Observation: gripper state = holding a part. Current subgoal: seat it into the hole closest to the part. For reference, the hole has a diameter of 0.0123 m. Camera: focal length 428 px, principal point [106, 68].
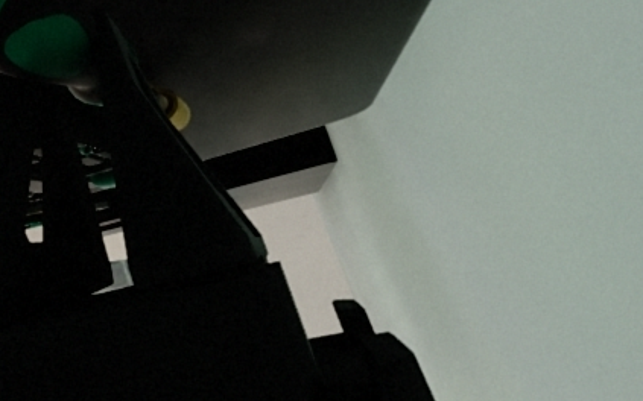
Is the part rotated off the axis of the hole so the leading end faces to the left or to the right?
Left
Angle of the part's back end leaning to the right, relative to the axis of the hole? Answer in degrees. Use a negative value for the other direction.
5
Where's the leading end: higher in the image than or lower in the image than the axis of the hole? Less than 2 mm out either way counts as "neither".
neither
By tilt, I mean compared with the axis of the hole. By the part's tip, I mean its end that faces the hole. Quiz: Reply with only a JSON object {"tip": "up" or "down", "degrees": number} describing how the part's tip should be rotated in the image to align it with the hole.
{"tip": "down", "degrees": 7}
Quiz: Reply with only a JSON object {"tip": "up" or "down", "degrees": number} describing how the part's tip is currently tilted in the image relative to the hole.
{"tip": "up", "degrees": 7}
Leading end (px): [159, 103]
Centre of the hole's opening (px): [161, 104]
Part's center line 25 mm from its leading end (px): [150, 98]
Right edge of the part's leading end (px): [168, 102]
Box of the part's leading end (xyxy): [151, 95, 168, 112]
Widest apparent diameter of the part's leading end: 17 px
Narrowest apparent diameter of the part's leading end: 16 px
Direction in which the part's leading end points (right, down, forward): [0.32, 0.20, 0.93]
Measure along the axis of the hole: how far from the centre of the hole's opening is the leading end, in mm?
Hard to tell from this far: probably 0 to 20 mm. A closer look would settle it.
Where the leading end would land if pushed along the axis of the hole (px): [163, 106]
